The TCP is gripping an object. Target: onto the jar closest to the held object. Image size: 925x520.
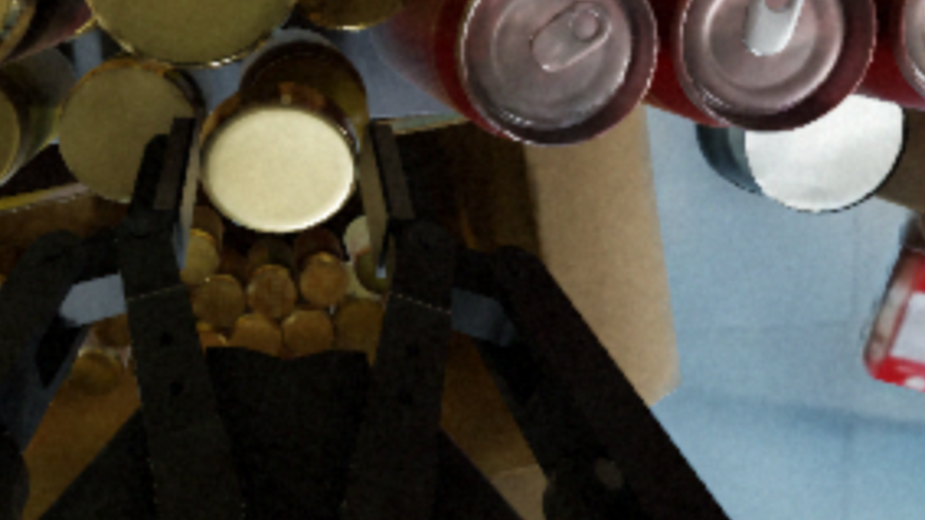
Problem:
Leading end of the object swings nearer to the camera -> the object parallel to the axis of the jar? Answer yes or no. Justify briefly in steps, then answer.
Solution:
Leading end at (278, 151)
10 mm back along its center line: (278, 170)
If it were straight, that would be at (279, 161)
The difference has a component of 9.0 px further from the camera
At about 3.18 px/mm, that's 9.0 / 3.18 = 2.8 mm
Its tail end leans asin(2.8 / 10) = 16° that way, so its leading end points nearer to the camera
Answer: no
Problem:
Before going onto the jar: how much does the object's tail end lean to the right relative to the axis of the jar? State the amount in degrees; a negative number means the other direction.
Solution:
-6
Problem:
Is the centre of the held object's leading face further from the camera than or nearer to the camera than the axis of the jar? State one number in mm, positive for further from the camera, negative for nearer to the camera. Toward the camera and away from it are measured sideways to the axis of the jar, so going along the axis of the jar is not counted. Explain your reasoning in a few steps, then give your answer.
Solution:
Leading end at (278, 151), jar at (307, 121)
Gap along the axis ≈ 16.2 mm
Pushed straight on, it lands at (276, 137)
Its miss has a component of 8.3 px further from the camera
Scale that way ≈ 2.81 px/mm
Offset = 8.3 / 2.81 = 3.0 mm
Answer: +3.0
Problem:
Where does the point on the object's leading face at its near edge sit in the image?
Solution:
(258, 82)
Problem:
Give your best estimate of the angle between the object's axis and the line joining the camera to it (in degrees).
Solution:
35
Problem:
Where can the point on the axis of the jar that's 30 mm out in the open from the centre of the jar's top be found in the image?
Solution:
(316, 146)
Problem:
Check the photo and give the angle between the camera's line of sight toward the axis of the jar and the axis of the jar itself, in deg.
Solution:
15
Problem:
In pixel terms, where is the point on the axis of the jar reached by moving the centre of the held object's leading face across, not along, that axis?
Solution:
(311, 133)
